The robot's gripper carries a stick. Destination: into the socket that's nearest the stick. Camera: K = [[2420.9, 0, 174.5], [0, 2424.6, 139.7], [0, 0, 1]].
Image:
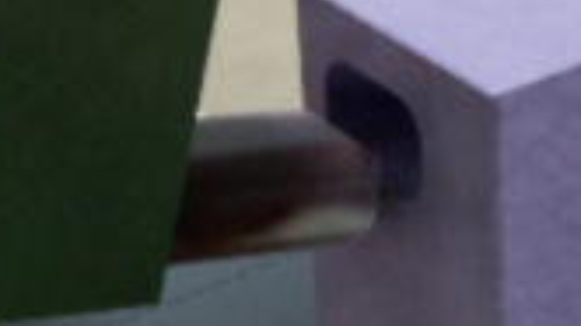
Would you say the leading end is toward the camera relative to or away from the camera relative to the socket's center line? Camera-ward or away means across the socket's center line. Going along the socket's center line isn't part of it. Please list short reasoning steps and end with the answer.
Leading end at (348, 173), socket at (372, 130)
Gap along the axis ≈ 2.0 mm
Pushed straight in, it lands at (365, 167)
Its miss has a component of 20.1 px away from the camera
Scale that way ≈ 4.68 px/mm
Offset = 20.1 / 4.68 = 4.3 mm
So: away

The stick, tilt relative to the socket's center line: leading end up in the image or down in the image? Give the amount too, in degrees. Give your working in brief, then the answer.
Leading end at (348, 173)
10 mm back along its center line: (267, 181)
If it were straight, that would be at (266, 204)
The difference has a component of 21.2 px up in the image
At about 9.98 px/mm, that's 21.2 / 9.98 = 2.1 mm
Its tail end leans asin(2.1 / 10) = 12° that way, so its leading end points down in the image
So: down, 12 degrees

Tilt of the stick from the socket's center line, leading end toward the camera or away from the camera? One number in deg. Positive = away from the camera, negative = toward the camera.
+8

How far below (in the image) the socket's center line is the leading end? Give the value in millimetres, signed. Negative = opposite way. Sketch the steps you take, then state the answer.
Leading end at (348, 173), socket at (372, 130)
Gap along the axis ≈ 2.0 mm
Pushed straight in, it lands at (365, 167)
Its miss has a component of 32.0 px down in the image
Scale that way ≈ 9.83 px/mm
Offset = 32.0 / 9.83 = 3.3 mm
So: +3.3

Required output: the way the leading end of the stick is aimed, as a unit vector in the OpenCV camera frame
[0.85, -0.07, 0.52]

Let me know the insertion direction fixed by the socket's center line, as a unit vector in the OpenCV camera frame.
[0.86, -0.31, 0.41]

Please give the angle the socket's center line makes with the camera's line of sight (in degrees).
61 degrees

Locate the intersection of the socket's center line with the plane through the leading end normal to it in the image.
(356, 136)
